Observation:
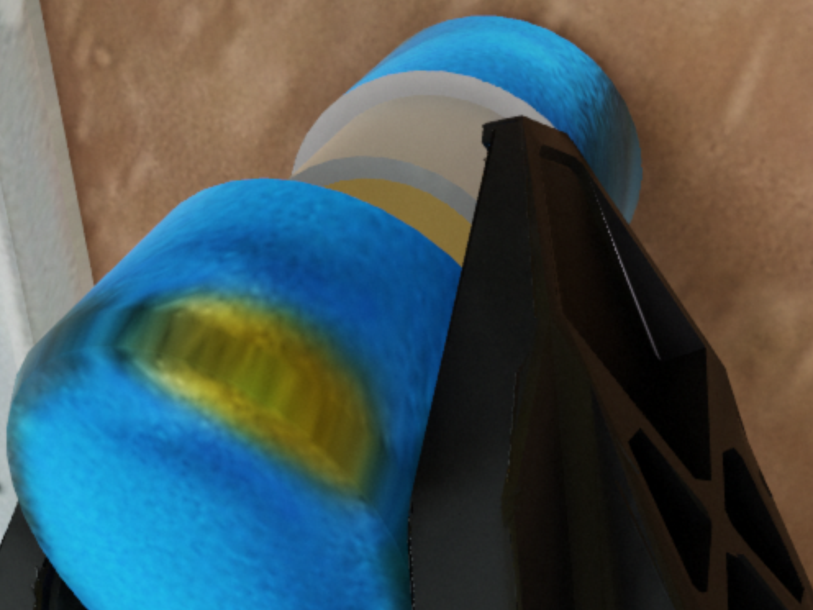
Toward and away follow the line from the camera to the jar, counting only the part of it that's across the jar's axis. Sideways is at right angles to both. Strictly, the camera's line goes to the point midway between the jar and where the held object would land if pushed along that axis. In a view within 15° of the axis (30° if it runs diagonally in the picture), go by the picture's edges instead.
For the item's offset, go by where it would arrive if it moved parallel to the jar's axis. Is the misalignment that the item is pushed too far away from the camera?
No

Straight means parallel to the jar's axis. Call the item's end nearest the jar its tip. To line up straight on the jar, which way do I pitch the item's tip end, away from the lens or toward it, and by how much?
Away from the lens, 14°

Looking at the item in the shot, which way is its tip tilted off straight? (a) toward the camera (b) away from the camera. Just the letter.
a

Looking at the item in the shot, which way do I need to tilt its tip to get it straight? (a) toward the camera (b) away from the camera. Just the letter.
b
